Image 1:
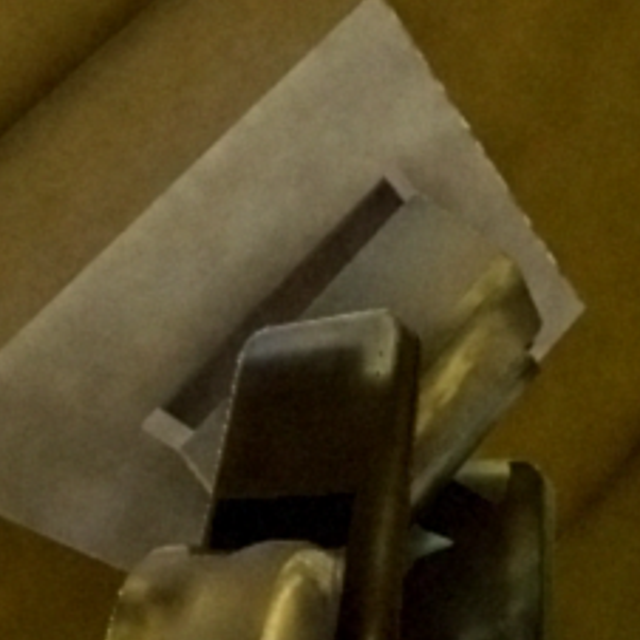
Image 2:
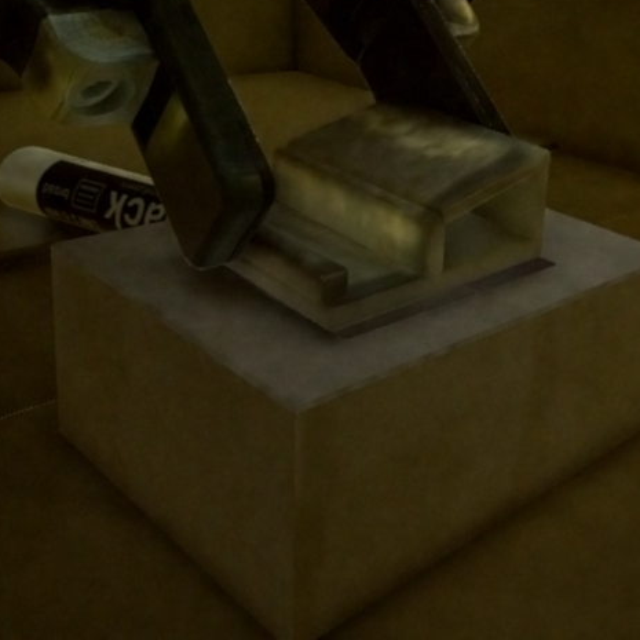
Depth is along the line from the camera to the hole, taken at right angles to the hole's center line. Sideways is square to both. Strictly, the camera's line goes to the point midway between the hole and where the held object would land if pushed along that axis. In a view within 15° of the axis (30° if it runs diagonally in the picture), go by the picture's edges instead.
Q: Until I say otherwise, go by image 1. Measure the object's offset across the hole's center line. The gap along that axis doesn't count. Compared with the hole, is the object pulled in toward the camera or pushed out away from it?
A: Pushed out

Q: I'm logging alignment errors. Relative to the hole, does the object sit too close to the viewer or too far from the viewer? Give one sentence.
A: It sits too far from the viewer.

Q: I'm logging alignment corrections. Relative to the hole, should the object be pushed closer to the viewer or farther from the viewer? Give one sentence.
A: It should be pushed closer to the viewer.

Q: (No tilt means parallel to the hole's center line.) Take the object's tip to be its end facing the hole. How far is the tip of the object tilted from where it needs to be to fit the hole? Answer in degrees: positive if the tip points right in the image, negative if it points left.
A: -2°

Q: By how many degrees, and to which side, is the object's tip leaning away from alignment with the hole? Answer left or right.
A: 2 degrees, left

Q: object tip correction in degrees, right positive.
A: 2
